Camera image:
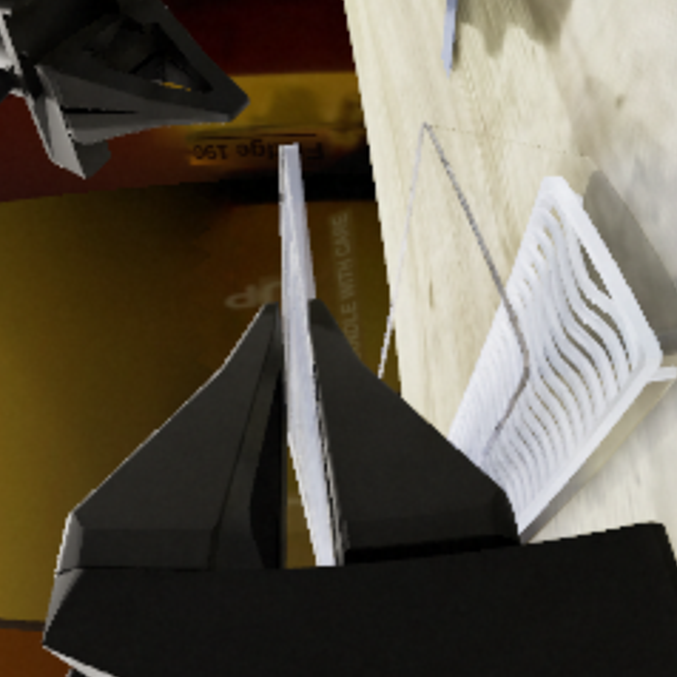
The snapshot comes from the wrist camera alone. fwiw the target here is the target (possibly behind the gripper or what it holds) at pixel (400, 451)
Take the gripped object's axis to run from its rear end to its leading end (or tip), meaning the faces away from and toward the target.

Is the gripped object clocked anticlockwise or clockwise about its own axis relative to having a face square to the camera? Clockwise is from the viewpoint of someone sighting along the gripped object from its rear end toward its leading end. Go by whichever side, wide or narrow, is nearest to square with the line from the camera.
Anticlockwise
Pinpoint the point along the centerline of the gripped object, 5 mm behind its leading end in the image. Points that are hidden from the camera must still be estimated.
(319, 470)
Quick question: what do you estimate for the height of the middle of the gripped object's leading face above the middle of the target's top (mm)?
32 mm
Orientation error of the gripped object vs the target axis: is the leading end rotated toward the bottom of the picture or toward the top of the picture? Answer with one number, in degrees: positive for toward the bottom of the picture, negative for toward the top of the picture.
1
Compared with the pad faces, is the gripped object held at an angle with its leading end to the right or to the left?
Right
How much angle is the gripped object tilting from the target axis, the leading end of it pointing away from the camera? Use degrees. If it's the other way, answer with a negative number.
-6
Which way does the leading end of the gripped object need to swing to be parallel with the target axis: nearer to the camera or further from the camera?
Further
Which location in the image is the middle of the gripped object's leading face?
(330, 470)
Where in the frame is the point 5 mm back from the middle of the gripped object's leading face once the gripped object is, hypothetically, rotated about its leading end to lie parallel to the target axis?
(319, 471)
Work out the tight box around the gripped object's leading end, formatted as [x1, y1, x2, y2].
[297, 137, 344, 634]
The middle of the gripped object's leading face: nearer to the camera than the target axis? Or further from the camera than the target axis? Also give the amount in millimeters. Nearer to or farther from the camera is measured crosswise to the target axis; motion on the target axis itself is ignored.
Can't tell exactly from this view: probably between 4 mm nearer and 21 mm further. I'd look again from closer, or from another side.
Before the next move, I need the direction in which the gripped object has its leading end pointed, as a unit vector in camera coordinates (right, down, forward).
[0.99, -0.09, -0.08]
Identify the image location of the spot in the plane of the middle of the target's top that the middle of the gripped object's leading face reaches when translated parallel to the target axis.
(396, 463)
